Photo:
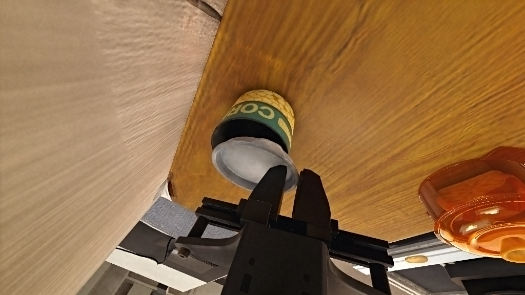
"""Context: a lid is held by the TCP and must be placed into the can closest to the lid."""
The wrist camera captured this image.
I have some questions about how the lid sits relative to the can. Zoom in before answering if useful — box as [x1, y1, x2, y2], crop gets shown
[180, 70, 360, 250]
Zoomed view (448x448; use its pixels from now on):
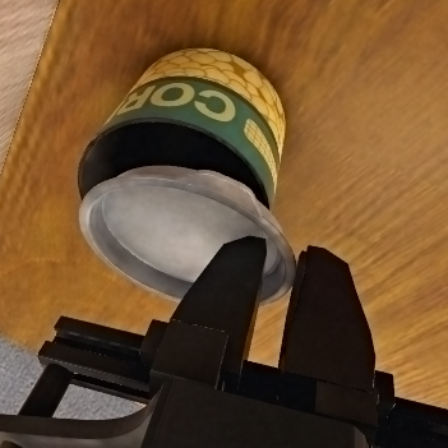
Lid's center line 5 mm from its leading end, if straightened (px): (187, 243)
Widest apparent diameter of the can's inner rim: 193 px
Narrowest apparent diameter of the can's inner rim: 139 px
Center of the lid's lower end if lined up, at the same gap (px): (163, 223)
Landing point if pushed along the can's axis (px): (197, 214)
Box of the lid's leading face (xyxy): [102, 164, 287, 283]
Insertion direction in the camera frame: [0.22, -0.62, 0.76]
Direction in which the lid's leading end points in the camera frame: [0.26, -0.74, 0.62]
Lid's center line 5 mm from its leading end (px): (186, 245)
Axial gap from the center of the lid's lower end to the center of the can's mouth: 8.6 mm
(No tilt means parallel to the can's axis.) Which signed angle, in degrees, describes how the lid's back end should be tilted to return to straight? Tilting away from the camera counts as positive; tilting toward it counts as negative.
-11°
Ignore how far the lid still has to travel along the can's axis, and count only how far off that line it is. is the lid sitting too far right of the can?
yes
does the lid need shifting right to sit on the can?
no
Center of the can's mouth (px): (171, 205)
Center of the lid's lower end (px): (191, 232)
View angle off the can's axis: 44°
